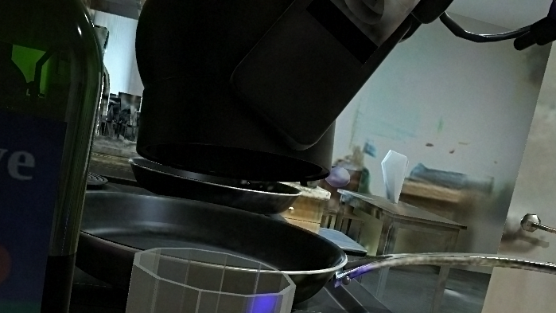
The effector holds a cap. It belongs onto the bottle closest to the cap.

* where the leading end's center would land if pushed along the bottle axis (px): [215, 269]
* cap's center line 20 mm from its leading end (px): [243, 85]
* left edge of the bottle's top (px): [133, 255]

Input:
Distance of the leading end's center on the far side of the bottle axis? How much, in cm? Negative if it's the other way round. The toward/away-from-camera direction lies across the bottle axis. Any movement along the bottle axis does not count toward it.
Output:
-0.03

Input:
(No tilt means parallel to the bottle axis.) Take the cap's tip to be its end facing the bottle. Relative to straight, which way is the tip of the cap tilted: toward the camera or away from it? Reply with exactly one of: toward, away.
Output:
toward

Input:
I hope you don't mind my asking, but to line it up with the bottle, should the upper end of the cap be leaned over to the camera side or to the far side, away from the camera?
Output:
Camera side
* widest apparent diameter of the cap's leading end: 196 px
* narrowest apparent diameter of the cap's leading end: 32 px
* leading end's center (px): [234, 165]

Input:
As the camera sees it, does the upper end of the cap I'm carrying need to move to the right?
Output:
Yes

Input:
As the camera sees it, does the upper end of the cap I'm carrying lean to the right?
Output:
No
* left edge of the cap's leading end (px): [136, 153]
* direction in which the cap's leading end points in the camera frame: [-0.10, 0.99, -0.06]
